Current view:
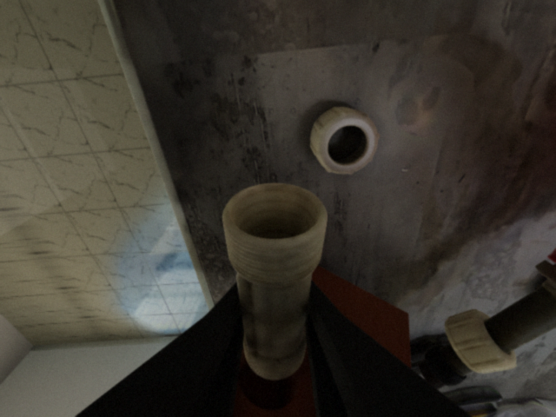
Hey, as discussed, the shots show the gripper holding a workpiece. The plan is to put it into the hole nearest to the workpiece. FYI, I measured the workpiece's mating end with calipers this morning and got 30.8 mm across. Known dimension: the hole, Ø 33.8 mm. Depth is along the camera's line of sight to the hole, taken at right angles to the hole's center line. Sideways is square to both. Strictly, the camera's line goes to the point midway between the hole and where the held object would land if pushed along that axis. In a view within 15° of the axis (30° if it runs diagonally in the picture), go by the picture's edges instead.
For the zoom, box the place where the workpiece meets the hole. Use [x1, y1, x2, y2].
[60, 87, 390, 417]
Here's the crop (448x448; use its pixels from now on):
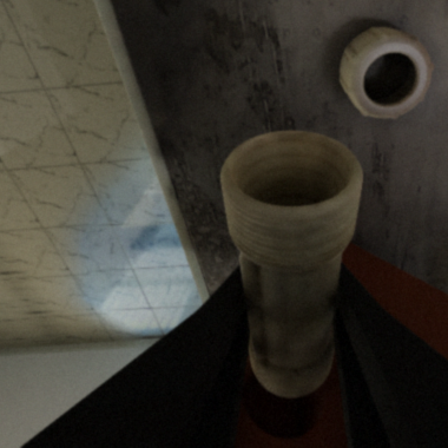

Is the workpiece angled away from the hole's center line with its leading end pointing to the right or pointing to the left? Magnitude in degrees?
Right, 10°

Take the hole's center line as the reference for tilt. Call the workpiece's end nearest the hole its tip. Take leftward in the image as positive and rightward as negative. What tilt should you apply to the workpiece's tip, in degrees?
10°

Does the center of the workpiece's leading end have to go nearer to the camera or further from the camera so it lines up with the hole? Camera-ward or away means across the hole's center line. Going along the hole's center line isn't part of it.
Nearer

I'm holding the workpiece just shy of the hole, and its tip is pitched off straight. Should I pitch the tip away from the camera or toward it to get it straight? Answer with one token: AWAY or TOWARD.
TOWARD

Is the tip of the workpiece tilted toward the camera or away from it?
away

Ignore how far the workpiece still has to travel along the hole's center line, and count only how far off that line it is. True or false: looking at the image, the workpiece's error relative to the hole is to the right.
False

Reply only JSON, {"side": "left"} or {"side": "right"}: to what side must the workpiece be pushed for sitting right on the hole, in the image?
{"side": "right"}

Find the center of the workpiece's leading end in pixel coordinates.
[291, 351]

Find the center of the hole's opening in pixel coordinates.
[284, 383]

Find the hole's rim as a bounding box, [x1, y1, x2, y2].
[240, 340, 326, 438]

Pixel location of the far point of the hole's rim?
[300, 345]

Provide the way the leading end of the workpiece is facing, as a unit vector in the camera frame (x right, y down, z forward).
[-0.01, 0.81, 0.59]

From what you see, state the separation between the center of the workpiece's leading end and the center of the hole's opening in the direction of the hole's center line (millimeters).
12.6 mm

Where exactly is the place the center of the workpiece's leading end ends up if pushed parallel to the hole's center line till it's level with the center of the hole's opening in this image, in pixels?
[283, 369]

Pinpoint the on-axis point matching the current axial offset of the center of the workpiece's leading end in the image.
[292, 365]
